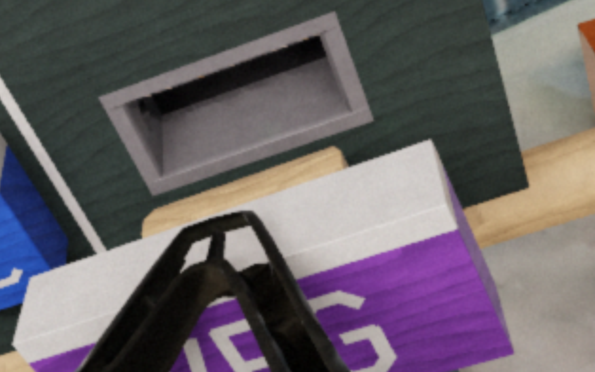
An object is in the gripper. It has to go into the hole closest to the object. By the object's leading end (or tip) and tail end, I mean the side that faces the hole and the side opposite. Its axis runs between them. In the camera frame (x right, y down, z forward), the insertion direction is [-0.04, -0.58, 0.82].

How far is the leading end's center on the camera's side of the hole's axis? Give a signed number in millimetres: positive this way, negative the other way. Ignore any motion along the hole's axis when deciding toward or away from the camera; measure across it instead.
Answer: -8

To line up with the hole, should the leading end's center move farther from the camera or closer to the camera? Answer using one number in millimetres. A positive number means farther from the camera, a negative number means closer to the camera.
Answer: -8

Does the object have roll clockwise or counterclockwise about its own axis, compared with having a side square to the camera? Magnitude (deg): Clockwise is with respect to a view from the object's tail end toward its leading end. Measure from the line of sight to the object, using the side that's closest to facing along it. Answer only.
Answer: Counterclockwise, 24 degrees

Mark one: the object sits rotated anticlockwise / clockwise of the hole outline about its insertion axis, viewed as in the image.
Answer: anticlockwise

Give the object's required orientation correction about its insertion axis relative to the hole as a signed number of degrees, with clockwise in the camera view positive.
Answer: 5°

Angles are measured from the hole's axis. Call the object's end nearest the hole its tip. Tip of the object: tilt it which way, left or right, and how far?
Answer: 6° to the left

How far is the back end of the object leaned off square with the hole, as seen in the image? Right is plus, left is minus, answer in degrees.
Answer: -6°
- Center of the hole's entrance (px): (237, 109)
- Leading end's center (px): (258, 206)
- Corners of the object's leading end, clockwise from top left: (150, 207), (336, 142), (368, 205), (188, 264)
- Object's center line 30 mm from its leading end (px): (258, 322)
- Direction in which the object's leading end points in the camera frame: [0.06, -0.58, 0.81]
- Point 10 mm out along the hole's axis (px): (241, 137)
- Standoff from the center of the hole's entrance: 22 mm
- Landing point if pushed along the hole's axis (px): (247, 139)
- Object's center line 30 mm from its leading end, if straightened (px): (276, 322)
